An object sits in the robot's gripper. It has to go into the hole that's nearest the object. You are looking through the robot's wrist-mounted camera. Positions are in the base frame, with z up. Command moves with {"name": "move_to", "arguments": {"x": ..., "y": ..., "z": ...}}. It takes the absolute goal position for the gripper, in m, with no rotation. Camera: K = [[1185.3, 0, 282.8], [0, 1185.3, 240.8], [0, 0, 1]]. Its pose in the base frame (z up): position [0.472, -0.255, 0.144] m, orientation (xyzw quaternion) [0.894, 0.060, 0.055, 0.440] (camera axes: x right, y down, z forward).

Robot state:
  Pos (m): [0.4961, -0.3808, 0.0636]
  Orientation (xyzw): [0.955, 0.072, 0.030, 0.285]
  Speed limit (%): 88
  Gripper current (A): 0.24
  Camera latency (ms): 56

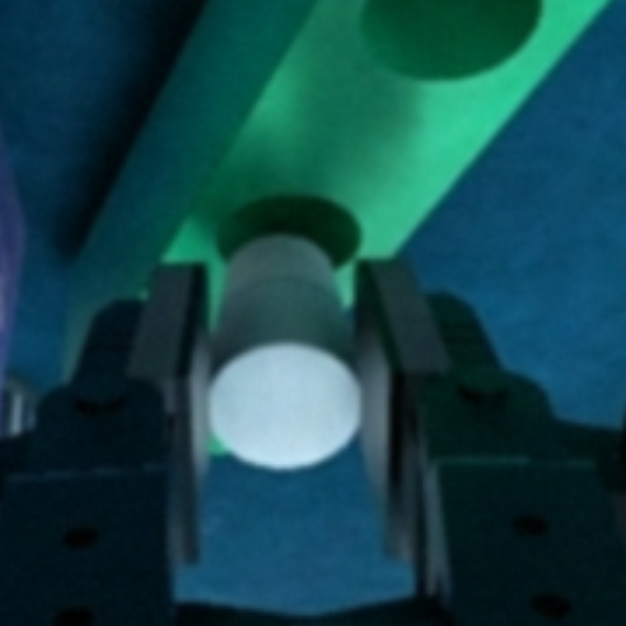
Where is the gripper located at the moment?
[0.4961, -0.3808, 0.0636]
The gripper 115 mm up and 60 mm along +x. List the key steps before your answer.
Now at [0.4961, -0.3808, 0.0636]
Move by [0.0600, 0.0000, 0.1150]
x: 0.4961 + 0.0600 = 0.5561
y: -0.3808 + 0.0000 = -0.3808
z: 0.0636 + 0.1150 = 0.1786
Answer: {"name": "move_to", "arguments": {"x": 0.5561, "y": -0.3808, "z": 0.1786}}
